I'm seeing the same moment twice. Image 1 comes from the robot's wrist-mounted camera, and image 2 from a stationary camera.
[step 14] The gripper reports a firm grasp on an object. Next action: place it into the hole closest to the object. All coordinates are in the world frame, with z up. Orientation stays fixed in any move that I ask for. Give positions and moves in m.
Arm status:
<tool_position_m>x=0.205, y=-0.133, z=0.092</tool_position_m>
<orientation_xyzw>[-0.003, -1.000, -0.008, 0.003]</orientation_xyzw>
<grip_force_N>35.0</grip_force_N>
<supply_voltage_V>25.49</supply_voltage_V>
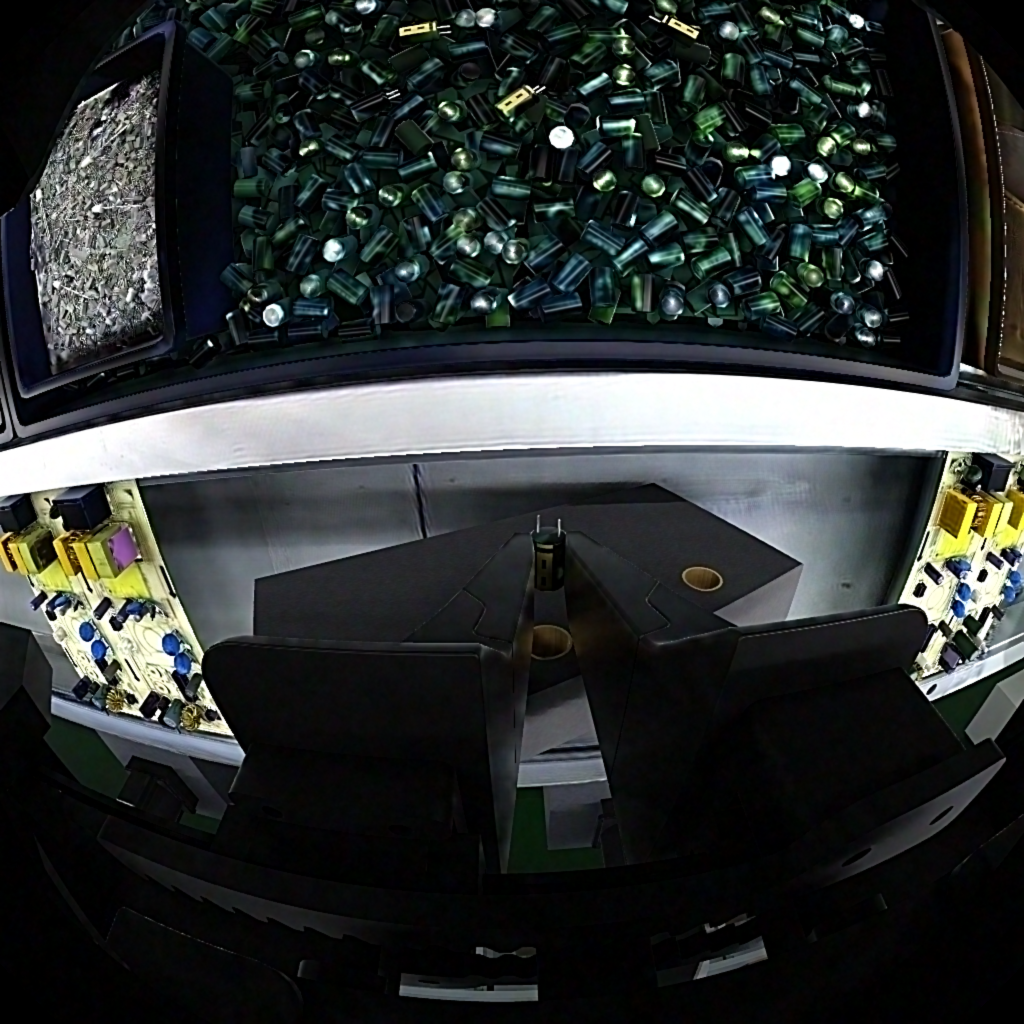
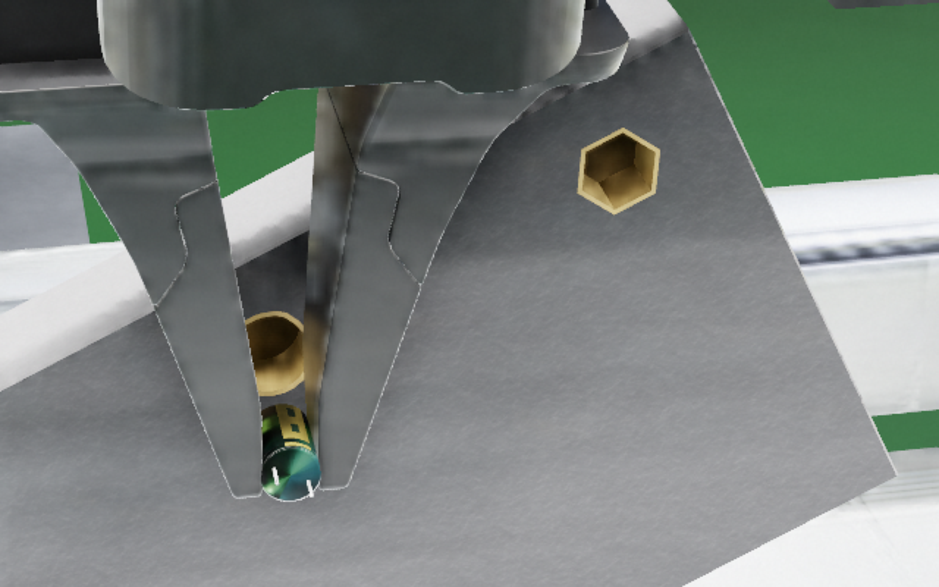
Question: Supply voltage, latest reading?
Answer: 25.49 V
